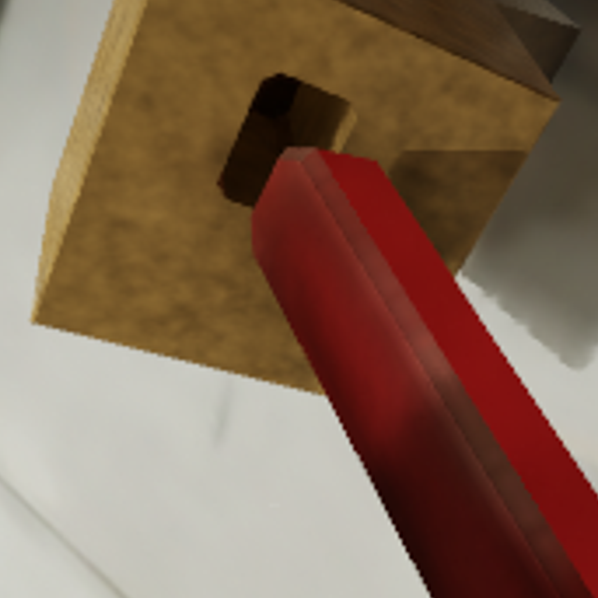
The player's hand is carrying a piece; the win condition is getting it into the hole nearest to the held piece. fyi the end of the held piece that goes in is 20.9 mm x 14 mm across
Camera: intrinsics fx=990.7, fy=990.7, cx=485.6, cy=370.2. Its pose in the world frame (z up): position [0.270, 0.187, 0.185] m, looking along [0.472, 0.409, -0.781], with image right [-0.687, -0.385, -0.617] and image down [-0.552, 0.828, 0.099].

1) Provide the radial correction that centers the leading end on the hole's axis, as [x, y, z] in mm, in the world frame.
[0.9, -2.0, 2.1]

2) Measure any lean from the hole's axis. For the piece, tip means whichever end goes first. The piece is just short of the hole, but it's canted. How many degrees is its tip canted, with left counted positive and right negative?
+12.8°

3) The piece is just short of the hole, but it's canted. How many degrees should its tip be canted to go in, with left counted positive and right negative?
-12.8°

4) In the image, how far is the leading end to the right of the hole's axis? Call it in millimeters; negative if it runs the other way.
1.0

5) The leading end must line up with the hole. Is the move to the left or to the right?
Left

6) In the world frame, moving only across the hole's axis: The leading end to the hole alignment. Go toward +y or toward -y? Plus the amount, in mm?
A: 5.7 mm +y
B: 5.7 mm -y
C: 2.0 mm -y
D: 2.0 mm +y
C

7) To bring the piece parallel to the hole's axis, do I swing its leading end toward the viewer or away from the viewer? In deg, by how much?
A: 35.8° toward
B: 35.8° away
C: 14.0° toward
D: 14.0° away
D

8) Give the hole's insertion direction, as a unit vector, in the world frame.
[0.86, -0.13, -0.49]

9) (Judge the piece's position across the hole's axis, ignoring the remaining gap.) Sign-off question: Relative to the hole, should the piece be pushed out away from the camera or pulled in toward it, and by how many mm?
In toward the camera, 2.9 mm

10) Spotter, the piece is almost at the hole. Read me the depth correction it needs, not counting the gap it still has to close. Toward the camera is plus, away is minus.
+2.9 mm

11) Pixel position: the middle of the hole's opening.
[286, 150]

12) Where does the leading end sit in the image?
[301, 185]

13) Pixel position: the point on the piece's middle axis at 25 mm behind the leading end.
[368, 303]

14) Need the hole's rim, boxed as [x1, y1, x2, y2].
[212, 66, 363, 225]

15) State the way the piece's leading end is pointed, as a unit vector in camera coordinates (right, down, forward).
[-0.46, -0.73, 0.51]

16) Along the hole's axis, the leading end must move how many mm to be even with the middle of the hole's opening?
5.8 mm

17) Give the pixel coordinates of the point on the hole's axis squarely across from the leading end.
[290, 169]

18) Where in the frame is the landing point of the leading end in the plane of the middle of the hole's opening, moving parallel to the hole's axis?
[297, 166]

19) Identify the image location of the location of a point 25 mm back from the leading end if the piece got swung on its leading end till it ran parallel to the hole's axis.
[321, 281]
